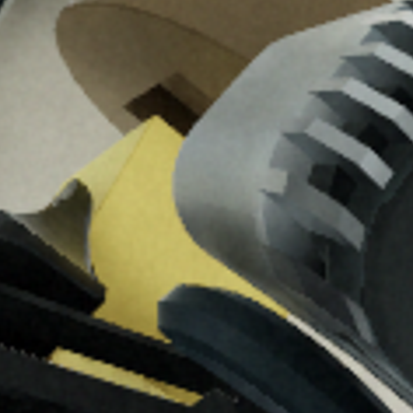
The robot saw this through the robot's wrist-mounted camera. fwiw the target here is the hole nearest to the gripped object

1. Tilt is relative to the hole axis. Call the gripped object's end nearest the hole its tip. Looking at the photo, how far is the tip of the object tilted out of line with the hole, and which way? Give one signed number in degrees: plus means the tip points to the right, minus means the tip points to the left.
-8°
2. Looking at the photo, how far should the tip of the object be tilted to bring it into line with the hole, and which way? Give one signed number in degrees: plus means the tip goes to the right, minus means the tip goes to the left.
8°
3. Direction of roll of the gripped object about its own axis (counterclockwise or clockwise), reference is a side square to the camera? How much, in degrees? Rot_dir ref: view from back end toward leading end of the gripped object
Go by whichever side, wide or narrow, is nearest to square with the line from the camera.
clockwise, 22°
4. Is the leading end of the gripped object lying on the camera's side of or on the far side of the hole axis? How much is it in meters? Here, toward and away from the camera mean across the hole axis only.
Hard to tell from this view: probably between 0.0130 m to the camera's side and 0.0030 m to the far side. I'd look again from closer, or from another side.
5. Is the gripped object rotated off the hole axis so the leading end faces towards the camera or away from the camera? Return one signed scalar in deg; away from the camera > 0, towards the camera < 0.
20
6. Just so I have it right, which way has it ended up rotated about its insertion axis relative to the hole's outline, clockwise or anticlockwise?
Clockwise
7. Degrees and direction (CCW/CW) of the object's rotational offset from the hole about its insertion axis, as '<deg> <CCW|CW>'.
3 CW
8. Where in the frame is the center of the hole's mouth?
(221, 153)
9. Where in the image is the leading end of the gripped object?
(180, 212)
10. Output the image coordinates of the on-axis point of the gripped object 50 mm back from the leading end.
(109, 353)
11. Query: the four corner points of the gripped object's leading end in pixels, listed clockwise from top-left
(63, 181), (155, 112), (315, 247), (198, 283)
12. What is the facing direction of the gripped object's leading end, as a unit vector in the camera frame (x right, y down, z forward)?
[0.41, -0.79, 0.46]
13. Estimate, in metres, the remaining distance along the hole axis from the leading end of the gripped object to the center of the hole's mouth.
0.0226 m
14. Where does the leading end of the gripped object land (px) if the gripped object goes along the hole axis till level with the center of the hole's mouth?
(221, 154)
